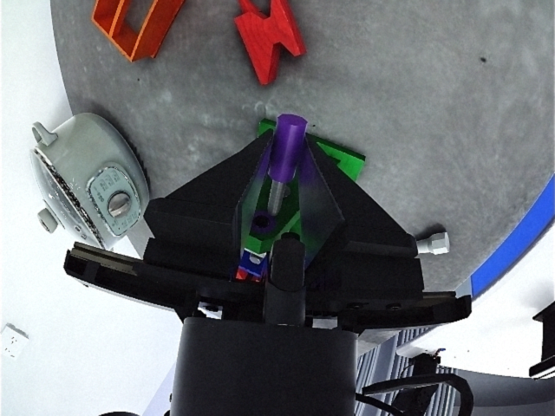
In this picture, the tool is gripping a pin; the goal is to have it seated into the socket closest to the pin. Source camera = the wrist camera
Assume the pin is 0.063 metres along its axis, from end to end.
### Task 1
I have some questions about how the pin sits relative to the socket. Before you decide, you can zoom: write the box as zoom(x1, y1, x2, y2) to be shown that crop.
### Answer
zoom(220, 150, 320, 250)
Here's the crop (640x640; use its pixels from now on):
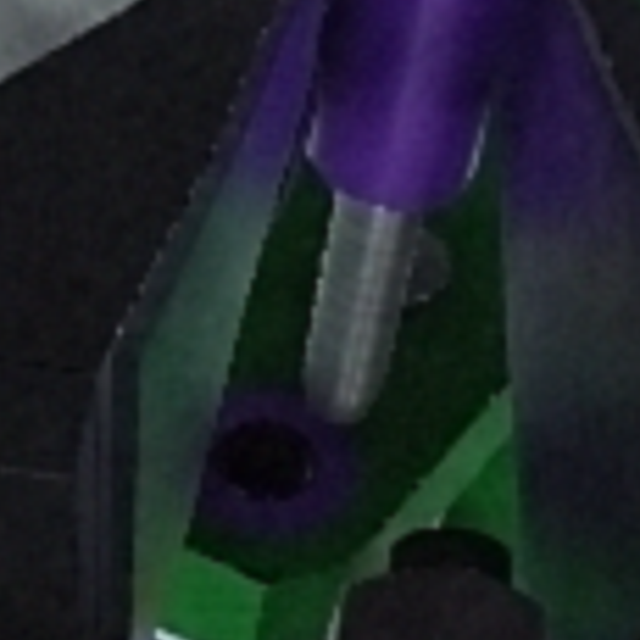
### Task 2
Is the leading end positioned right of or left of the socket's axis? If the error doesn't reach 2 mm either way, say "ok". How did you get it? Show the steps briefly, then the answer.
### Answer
Leading end at (337, 405), socket at (266, 460)
Gap along the axis ≈ 1.9 mm
Pushed straight in, it lands at (334, 418)
Its miss has a component of 58.6 px right
Scale that way ≈ 10.21 px/mm
Offset = 58.6 / 10.21 = 5.7 mm
=> right
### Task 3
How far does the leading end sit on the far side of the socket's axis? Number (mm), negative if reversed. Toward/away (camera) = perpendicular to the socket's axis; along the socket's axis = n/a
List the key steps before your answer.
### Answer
Leading end at (337, 405), socket at (266, 460)
Gap along the axis ≈ 1.9 mm
Pushed straight in, it lands at (334, 418)
Its miss has a component of 54.0 px away from the camera
Scale that way ≈ 7.65 px/mm
Offset = 54.0 / 7.65 = 7.1 mm
=> 7.1
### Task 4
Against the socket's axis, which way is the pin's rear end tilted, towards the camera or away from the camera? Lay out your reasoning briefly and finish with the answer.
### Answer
If it were straight, the pin would be seen about 43° from end-on
It's seen about 48° from end-on
Its rear end leans 48 - 43 = 5° away from the camera, so its leading end points towards the camera
=> away
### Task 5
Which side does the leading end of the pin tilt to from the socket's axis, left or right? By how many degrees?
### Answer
0 deg
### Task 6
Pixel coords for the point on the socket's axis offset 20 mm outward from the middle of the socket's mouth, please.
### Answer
(291, 313)
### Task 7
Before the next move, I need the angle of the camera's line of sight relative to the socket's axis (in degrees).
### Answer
40
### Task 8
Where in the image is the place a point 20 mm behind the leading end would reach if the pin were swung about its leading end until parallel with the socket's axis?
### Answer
(368, 256)
